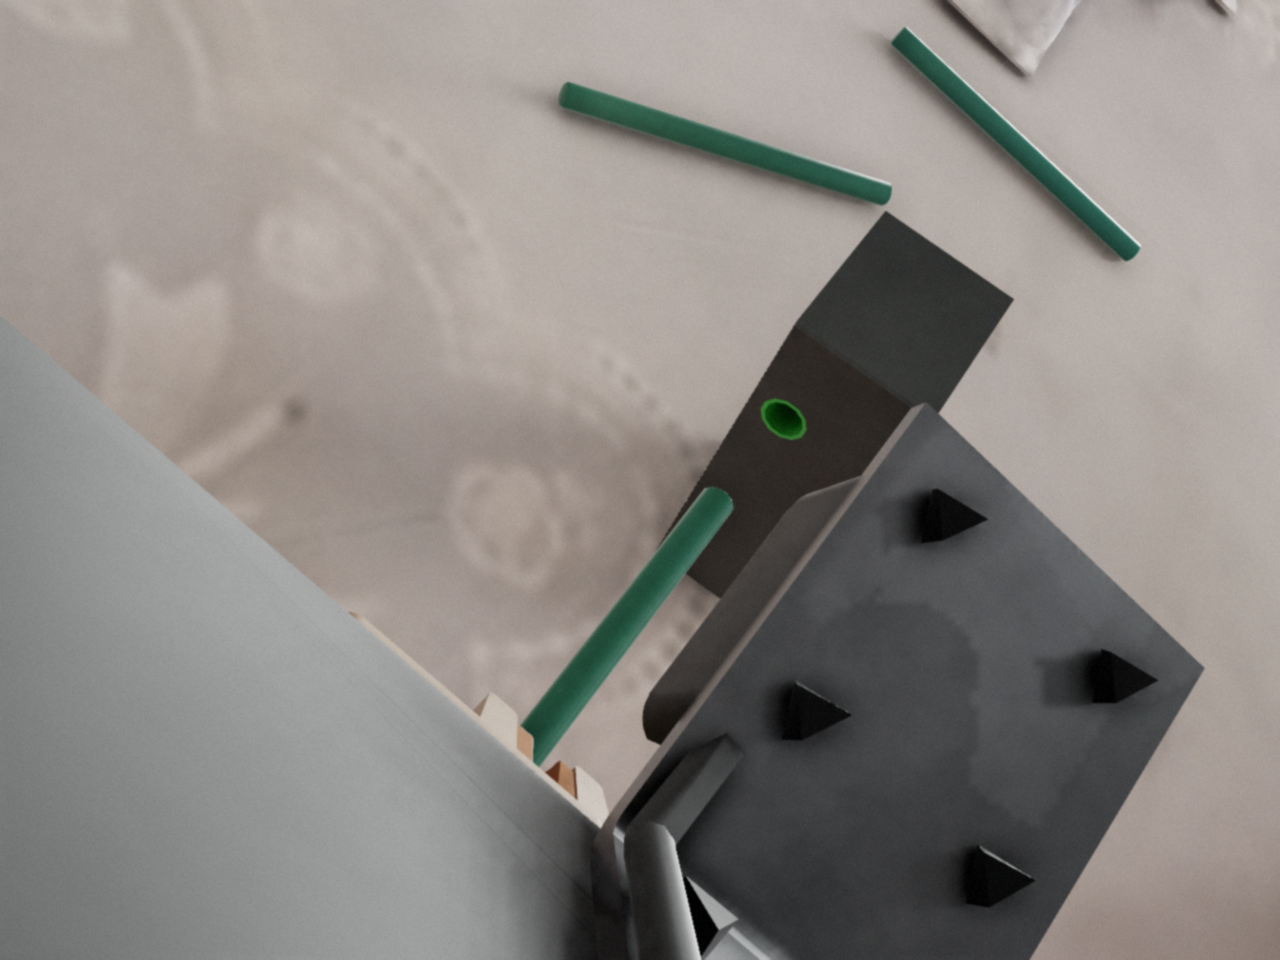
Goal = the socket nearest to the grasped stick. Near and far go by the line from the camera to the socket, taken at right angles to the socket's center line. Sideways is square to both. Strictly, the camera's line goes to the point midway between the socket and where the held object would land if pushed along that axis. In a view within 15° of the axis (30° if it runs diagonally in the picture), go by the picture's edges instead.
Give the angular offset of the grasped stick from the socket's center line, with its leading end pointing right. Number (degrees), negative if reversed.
0.0
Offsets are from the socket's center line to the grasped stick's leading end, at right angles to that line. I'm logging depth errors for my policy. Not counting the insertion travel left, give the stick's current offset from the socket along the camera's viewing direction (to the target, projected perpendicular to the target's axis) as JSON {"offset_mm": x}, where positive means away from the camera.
{"offset_mm": 2.4}
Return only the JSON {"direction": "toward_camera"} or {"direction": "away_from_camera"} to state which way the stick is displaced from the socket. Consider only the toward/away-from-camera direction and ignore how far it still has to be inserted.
{"direction": "away_from_camera"}
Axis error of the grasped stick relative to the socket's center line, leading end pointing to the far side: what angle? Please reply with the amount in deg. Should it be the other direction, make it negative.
-0.7
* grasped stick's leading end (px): (719, 498)
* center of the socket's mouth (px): (783, 419)
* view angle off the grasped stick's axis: 53.0°
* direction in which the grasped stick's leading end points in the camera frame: [0.52, -0.63, 0.58]
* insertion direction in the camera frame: [0.51, -0.62, 0.59]
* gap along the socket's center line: 16.9 mm
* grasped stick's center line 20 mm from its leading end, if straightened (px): (646, 594)
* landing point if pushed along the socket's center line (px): (774, 426)
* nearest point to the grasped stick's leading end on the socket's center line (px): (727, 492)
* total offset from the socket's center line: 2.4 mm
